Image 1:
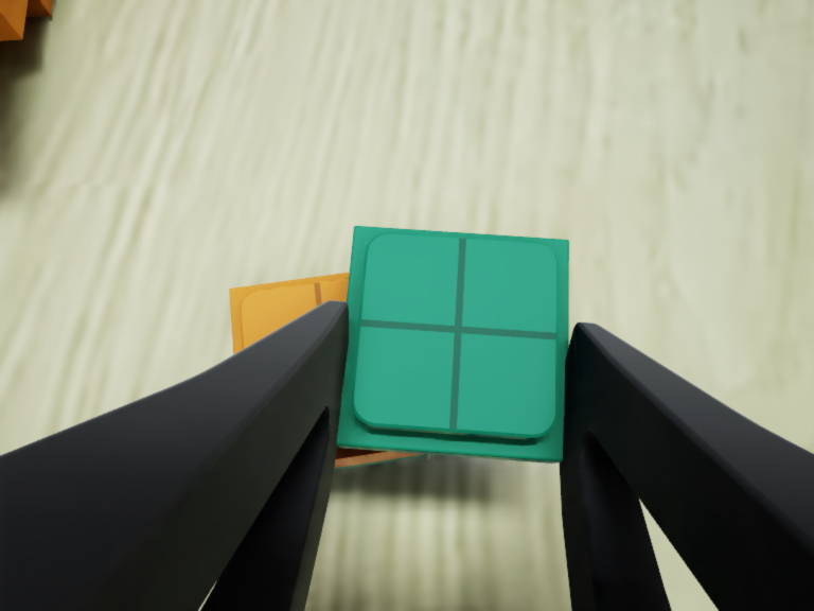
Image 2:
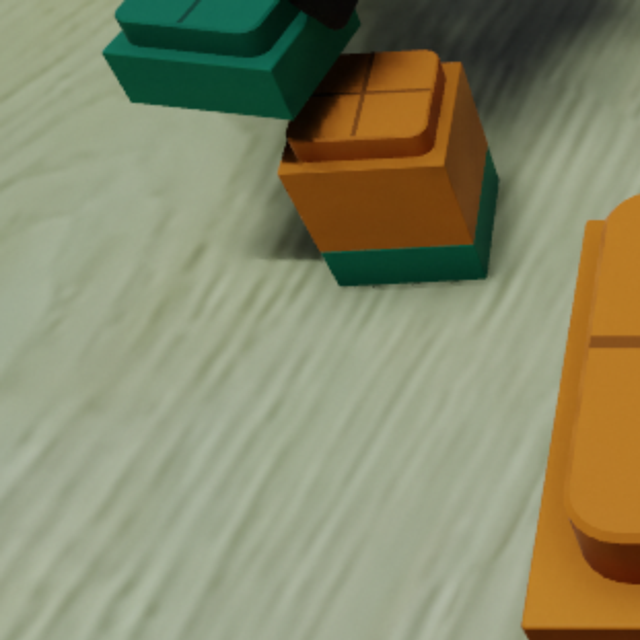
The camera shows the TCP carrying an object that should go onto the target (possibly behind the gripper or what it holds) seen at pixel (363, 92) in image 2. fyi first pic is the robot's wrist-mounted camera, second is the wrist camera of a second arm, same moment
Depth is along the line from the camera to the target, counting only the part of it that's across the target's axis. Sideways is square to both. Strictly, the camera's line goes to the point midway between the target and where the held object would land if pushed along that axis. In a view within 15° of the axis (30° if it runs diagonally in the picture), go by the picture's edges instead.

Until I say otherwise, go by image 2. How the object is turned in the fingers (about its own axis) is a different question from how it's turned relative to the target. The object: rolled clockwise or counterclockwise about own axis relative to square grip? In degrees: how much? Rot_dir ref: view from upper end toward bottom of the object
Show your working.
Across its bottom, its midline runs from (172, 54) to (329, 70)
Square in the fingers, that would run from (173, 53) to (328, 71)
So it's rolled about 1° counterclockwise
So: 1° counterclockwise
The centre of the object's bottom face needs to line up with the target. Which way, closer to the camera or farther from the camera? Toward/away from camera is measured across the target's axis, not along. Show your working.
Image 2: bottom at (250, 62), target at (363, 92)
Image 1: bottom at (451, 350), target at (325, 357)
Let g be the gap along the axis, d the offset away from image 2's camera, and s the offset to the right in image 2
s ≈ -16.7 mm
In image 2 it looks 9.8 mm out along the axis: 0.85 g + 0.52 d + 0.02 s = 9.8
In image 1 it looks -8.0 mm out along the axis: 0.25 g - 0.96 d - 0.08 s = -8.0
Solving: g = 5.2 mm, d = 11.1 mm
So: closer
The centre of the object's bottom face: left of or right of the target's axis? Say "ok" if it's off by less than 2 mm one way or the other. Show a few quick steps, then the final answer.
Bottom at (250, 62), target at (363, 92)
Gap along the axis ≈ 5.1 mm
Pushed straight on, it lands at (263, 87)
Its miss has a component of 89.2 px left
Scale that way ≈ 5.34 px/mm
Offset = 89.2 / 5.34 = 16.7 mm
So: left
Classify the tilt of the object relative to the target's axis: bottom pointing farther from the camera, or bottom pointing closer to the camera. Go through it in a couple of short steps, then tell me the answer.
If it were straight, the object would be seen about 61° from end-on
It's seen about 63° from end-on
Its upper end leans 63 - 61 = 2° farther from the camera, so its bottom points closer to the camera
So: closer
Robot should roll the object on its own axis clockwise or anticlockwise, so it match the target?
anticlockwise
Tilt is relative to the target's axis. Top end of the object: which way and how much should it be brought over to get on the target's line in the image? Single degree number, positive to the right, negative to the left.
-2°
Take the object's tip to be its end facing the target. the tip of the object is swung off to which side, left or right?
left
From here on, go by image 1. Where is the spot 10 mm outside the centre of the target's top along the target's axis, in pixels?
(317, 341)
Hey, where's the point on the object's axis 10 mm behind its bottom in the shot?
(456, 336)
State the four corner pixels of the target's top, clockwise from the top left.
(236, 290), (395, 269), (420, 427), (247, 453)
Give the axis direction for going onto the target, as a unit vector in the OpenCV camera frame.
[-0.01, 0.31, 0.95]
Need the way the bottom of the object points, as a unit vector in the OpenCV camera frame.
[0.00, 0.26, 0.96]
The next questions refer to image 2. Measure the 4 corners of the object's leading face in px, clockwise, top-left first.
(211, 9), (361, 24), (293, 120), (130, 102)
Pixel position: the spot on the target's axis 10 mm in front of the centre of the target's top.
(342, 42)
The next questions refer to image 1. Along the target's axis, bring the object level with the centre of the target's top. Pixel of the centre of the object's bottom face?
(448, 357)
